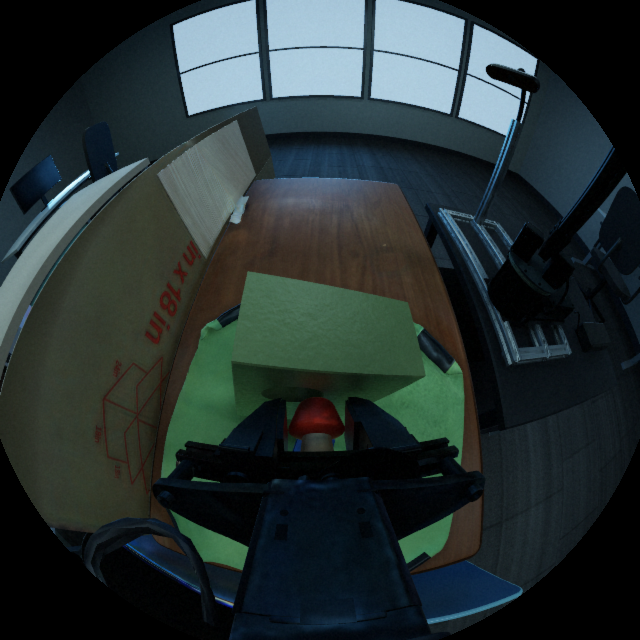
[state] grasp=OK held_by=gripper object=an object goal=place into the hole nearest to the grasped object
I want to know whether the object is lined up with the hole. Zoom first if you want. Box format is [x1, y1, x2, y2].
[250, 340, 420, 510]
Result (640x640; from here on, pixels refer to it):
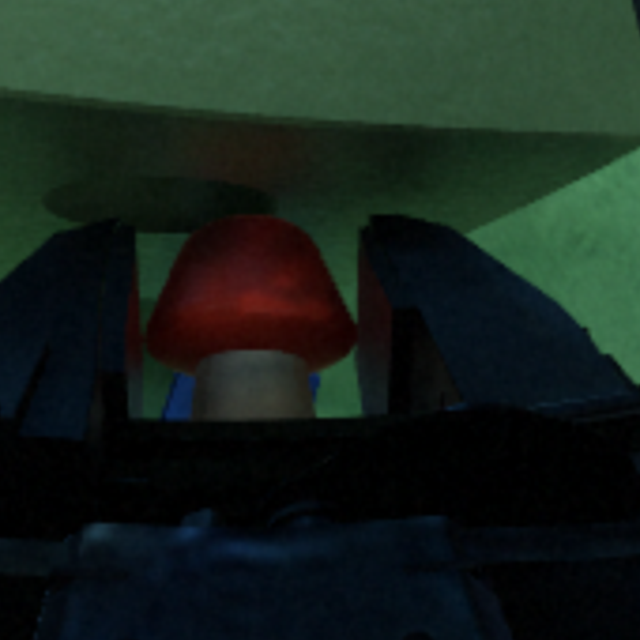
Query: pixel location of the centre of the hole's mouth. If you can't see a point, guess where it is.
(160, 208)
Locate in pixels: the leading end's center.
(248, 231)
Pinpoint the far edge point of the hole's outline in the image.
(165, 233)
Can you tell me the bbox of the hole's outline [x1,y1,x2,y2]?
[41, 176, 279, 233]
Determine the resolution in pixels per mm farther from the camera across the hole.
1.8
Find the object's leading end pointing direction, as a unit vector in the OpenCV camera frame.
[-0.03, -0.68, 0.73]
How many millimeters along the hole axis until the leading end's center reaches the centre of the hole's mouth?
3.3 mm
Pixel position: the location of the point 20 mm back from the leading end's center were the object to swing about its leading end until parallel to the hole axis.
(252, 381)
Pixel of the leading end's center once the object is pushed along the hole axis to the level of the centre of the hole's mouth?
(247, 207)
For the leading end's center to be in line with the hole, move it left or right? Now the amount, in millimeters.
Left, 11.6 mm
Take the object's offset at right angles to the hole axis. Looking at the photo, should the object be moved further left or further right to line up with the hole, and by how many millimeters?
Further left, 11.6 mm
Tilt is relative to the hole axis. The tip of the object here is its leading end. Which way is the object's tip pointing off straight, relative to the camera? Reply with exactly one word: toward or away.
away
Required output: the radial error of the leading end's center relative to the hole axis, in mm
11.6 mm
